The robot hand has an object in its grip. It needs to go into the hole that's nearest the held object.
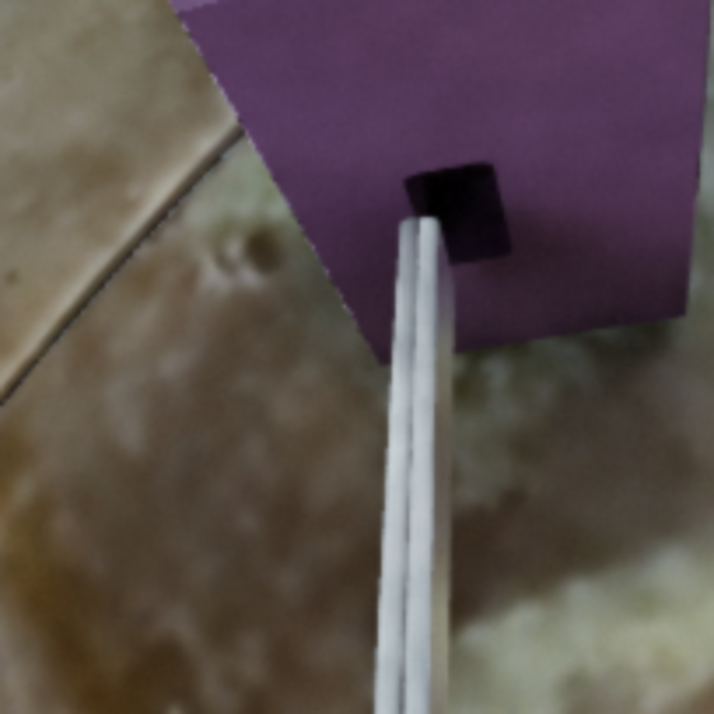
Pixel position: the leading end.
(428, 250)
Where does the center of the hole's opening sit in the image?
(461, 218)
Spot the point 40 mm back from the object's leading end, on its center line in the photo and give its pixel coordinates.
(416, 619)
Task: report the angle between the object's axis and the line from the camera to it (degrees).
60°
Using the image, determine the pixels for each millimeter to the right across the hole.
9.1
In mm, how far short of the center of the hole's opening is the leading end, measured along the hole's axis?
3.7 mm
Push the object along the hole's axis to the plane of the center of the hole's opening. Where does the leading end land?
(425, 222)
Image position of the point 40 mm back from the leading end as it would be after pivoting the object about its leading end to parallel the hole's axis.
(474, 616)
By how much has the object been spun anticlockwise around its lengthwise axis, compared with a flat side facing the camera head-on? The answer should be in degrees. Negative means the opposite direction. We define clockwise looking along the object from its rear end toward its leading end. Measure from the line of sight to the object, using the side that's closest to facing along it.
+9
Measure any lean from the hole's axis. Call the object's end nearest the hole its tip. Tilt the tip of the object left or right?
Left
